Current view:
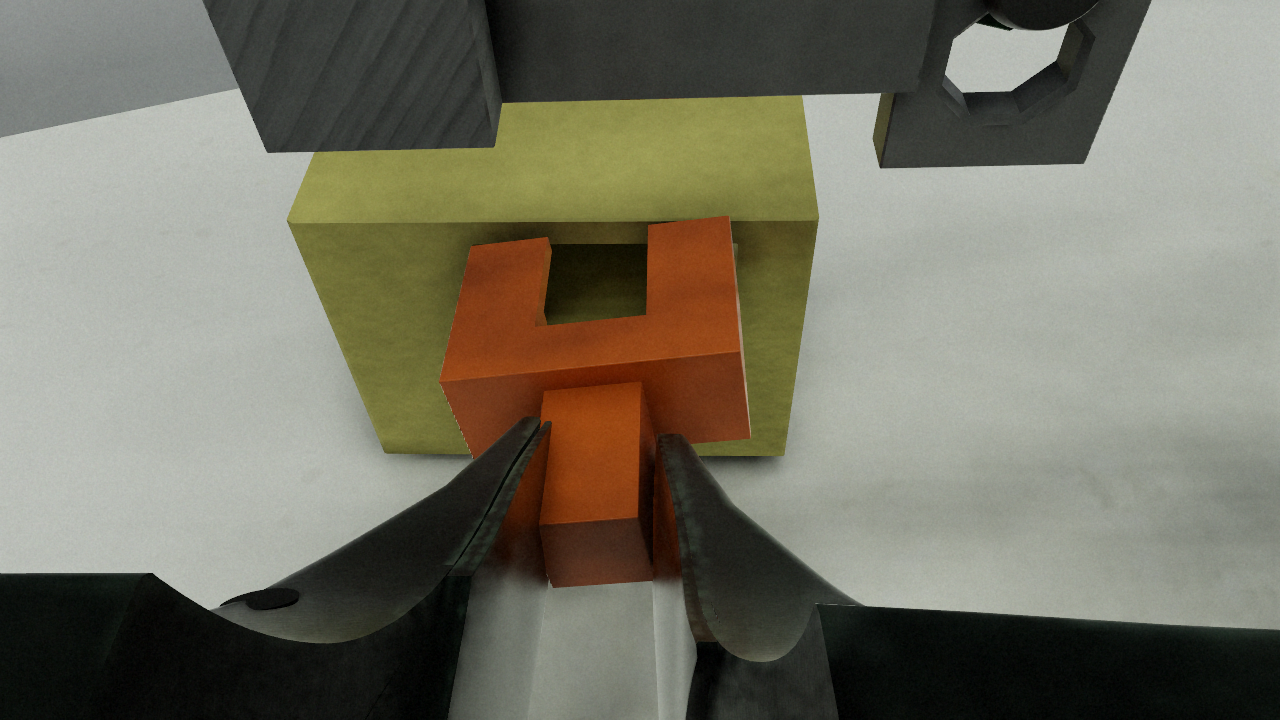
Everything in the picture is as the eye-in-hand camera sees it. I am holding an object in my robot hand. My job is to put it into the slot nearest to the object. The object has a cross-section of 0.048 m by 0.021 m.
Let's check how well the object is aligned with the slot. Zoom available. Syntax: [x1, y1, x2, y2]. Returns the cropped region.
[290, 0, 950, 660]
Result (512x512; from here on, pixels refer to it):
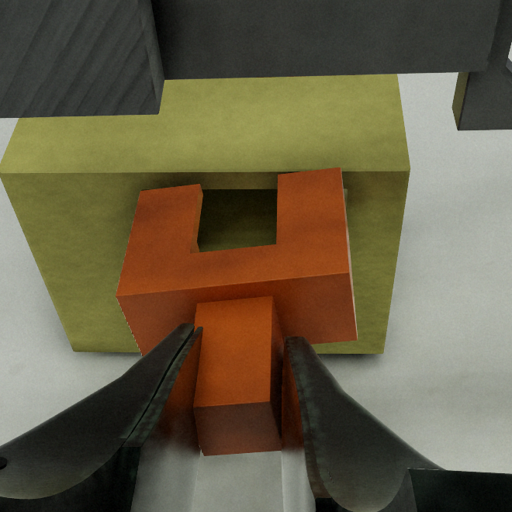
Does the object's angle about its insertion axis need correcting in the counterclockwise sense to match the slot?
No.
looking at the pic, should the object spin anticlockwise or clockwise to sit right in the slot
clockwise
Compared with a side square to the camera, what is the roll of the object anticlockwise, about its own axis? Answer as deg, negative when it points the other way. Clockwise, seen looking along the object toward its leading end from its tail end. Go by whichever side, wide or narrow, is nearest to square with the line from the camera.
13
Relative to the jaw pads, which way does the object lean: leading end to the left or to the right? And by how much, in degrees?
0°
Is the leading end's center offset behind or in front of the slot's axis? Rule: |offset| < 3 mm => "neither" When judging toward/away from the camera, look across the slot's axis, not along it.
In front
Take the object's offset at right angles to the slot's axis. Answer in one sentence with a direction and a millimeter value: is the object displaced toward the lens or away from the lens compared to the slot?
It is displaced 10 mm toward the lens.
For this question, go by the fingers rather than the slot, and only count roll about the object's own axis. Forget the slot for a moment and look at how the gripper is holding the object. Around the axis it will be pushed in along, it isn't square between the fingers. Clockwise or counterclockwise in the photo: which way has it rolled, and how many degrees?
counterclockwise, 10 degrees
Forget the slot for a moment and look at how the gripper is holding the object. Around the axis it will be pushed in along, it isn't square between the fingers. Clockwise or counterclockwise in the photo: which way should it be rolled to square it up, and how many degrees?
clockwise, 10 degrees
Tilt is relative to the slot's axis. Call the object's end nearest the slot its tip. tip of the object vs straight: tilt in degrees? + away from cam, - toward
+5°
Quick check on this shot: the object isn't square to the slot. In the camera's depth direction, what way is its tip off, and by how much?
Away from the camera, 5°
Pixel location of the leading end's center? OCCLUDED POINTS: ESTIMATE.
[246, 212]
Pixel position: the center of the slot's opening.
[246, 223]
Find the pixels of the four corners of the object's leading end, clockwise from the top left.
[139, 190], [340, 166], [348, 234], [162, 254]
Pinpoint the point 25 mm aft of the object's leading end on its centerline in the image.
[241, 285]
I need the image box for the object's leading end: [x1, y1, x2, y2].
[139, 166, 348, 254]
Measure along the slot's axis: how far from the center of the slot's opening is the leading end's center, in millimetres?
6 mm
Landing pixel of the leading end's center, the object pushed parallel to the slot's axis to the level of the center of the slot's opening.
[248, 195]
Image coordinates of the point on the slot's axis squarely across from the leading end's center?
[245, 240]
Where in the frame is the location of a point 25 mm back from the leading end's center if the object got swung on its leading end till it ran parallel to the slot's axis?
[240, 291]
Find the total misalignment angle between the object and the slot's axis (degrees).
5
